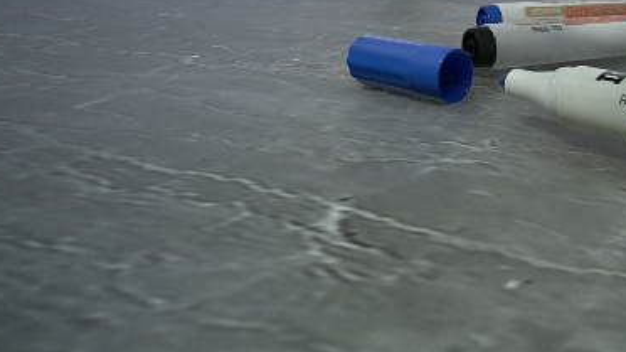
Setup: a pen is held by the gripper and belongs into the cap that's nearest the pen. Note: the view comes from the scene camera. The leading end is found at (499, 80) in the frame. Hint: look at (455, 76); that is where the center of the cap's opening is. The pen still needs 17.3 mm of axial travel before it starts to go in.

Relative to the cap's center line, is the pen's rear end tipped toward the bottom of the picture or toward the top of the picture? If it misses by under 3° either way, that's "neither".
neither
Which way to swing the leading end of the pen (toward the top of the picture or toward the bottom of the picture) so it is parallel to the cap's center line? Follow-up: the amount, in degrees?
down, 1.4°
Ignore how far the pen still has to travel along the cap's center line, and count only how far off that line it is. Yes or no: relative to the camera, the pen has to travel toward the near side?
No
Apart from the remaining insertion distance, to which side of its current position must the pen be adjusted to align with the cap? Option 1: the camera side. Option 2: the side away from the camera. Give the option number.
2
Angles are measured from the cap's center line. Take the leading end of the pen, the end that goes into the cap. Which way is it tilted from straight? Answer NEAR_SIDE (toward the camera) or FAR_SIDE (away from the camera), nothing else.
FAR_SIDE
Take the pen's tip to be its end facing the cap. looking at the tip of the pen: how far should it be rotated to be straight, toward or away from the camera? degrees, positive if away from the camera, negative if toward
-8.2°
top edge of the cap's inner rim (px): (460, 52)
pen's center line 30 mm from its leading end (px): (599, 102)
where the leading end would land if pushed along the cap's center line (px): (445, 69)
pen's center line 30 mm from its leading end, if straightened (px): (611, 101)
